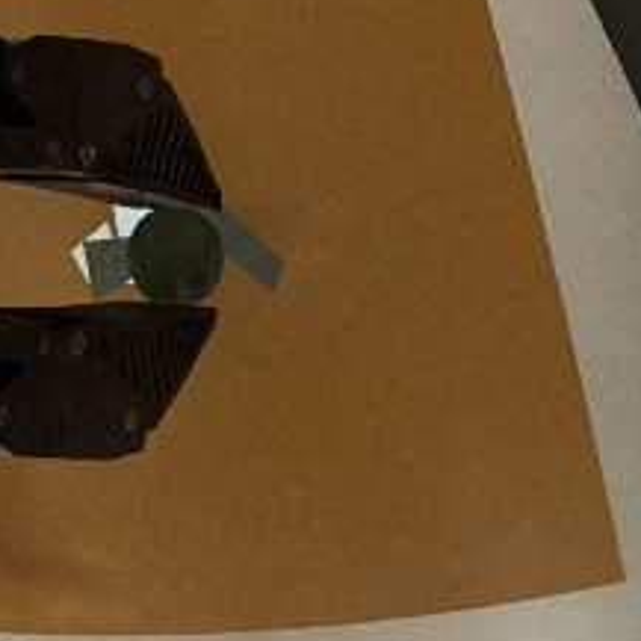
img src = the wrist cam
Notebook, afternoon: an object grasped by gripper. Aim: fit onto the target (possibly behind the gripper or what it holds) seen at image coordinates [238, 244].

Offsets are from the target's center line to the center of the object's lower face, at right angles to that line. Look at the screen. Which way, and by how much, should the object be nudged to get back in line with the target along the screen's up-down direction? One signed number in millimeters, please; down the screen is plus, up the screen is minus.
-3 mm
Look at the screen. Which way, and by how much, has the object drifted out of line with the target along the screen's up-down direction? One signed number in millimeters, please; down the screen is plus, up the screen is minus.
+3 mm
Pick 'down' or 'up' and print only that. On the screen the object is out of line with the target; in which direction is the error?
down
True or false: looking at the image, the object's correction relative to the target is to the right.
True
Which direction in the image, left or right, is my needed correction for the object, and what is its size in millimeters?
Right, 14 mm
